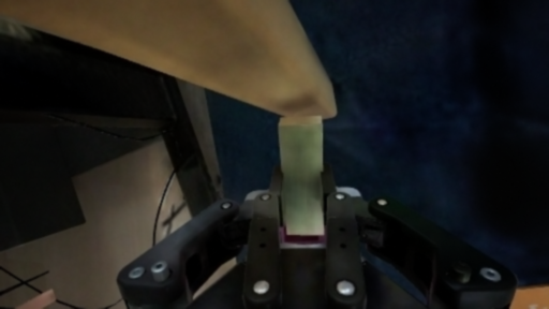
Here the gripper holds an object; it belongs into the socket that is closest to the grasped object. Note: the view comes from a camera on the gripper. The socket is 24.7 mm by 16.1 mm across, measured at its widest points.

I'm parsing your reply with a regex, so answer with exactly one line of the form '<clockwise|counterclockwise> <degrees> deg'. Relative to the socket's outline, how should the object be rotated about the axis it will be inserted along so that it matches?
counterclockwise 5 deg

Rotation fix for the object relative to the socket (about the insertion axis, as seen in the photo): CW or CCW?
CCW

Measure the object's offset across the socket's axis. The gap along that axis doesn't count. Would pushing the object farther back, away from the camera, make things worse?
No

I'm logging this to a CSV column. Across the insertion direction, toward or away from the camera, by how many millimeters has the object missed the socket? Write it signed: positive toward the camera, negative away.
2.8

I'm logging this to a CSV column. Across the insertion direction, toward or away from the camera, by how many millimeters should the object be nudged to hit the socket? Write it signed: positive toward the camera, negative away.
-2.8

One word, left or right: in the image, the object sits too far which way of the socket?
right
